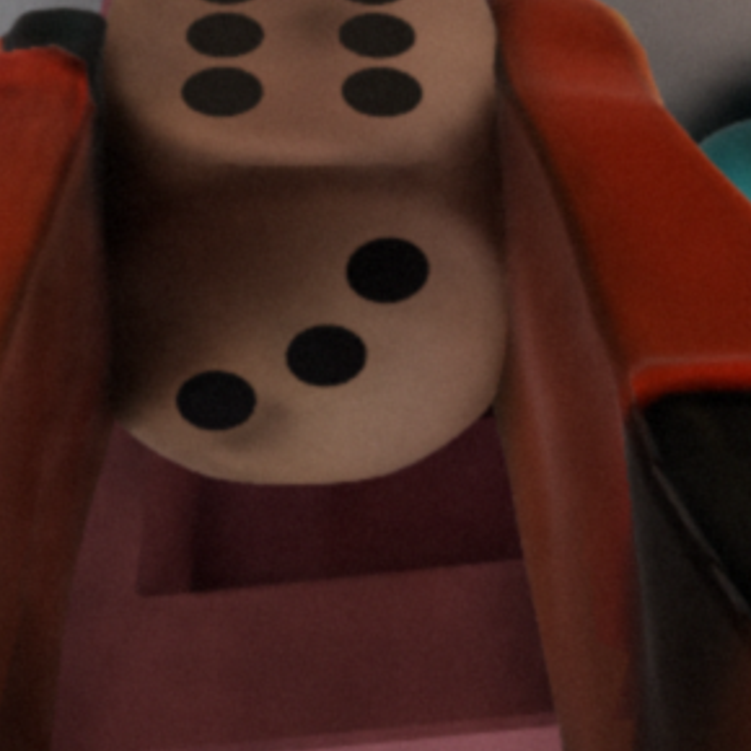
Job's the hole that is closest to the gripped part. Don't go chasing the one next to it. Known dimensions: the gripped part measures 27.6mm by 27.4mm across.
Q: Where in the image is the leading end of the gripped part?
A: (294, 342)
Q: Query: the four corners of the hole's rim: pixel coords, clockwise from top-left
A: (169, 308), (506, 270), (546, 556), (133, 599)
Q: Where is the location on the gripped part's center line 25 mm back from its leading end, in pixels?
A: (300, 77)
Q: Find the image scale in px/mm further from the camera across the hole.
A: 9.3
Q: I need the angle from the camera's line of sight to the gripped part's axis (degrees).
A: 44.5 degrees
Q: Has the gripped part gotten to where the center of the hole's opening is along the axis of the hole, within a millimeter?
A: no
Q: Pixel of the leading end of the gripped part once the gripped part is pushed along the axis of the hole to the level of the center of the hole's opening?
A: (316, 451)
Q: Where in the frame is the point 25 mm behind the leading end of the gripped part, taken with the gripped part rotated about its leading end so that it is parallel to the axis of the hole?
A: (241, 73)
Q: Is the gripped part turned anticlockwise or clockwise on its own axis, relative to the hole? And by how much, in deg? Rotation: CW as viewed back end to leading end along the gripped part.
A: anticlockwise, 1.5 degrees
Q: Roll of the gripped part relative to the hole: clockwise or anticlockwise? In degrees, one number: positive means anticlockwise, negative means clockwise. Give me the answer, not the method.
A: 1.5
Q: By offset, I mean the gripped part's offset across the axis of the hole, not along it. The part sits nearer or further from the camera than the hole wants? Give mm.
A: Nearer, 2.8 mm.
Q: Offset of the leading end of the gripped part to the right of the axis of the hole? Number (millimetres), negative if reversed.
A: -2.2
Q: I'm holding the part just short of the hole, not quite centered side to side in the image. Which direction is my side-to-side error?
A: Leftward.
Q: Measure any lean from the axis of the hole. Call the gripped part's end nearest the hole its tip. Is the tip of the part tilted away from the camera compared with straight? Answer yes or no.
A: yes
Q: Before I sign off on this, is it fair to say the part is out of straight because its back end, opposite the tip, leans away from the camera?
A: No
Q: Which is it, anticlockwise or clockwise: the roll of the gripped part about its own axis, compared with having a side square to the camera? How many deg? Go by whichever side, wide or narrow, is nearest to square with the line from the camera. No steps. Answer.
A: anticlockwise, 1.4 degrees
